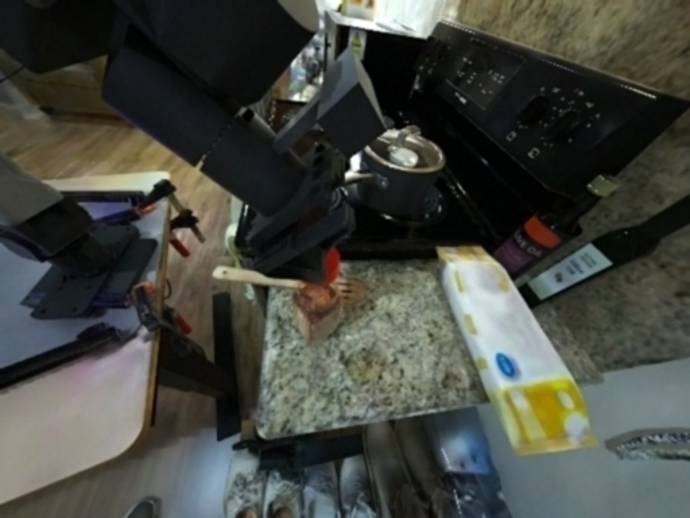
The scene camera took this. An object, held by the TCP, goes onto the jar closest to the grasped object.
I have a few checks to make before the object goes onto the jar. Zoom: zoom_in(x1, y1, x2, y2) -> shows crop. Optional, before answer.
zoom_in(260, 190, 400, 330)
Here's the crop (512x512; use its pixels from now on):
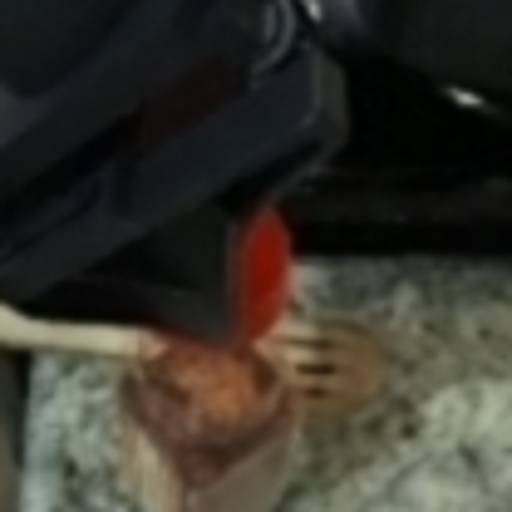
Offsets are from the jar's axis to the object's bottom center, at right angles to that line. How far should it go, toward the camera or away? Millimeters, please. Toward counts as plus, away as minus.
+20.8 mm
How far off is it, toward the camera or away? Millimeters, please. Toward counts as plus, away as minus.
-20.8 mm
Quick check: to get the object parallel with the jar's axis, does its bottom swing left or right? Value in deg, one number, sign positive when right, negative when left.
-8
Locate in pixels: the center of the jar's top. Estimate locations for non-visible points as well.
(213, 343)
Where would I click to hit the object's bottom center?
(212, 285)
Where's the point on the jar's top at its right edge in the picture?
(288, 347)
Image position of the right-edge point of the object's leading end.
(293, 283)
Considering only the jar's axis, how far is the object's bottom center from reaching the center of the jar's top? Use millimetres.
Can't tell exactly at this size: roughly 0 to 10 mm. A closer look would help.
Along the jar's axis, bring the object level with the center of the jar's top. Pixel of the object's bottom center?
(211, 293)
